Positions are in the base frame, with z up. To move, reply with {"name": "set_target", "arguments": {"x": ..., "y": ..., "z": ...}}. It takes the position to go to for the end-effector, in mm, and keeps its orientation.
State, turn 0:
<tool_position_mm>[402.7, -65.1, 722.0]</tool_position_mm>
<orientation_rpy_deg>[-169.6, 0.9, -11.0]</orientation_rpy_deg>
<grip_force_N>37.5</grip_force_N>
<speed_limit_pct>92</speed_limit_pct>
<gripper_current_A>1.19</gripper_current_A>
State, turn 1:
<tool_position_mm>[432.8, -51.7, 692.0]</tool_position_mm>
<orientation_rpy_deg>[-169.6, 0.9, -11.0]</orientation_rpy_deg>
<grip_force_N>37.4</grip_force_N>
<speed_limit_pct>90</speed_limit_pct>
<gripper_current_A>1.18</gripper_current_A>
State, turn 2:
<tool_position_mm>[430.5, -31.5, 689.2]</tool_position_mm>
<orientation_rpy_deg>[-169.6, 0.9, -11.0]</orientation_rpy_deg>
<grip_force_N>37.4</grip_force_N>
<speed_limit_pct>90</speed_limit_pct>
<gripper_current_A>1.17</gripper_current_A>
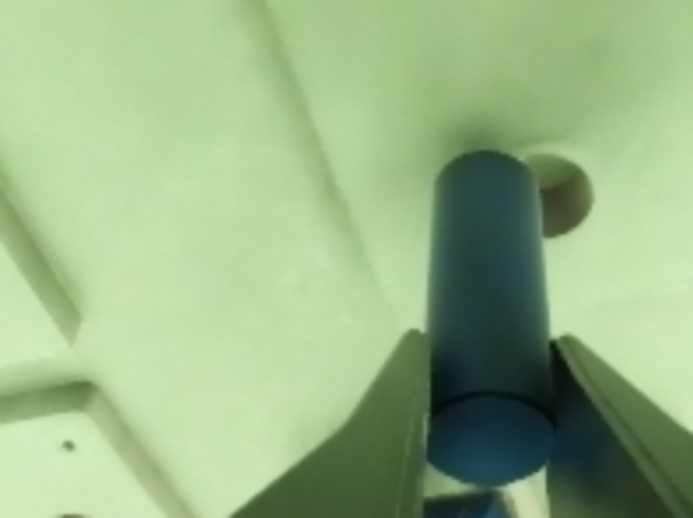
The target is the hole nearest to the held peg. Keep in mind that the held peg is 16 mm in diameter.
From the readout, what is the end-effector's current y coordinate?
-31.5 mm
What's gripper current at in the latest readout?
1.17 A
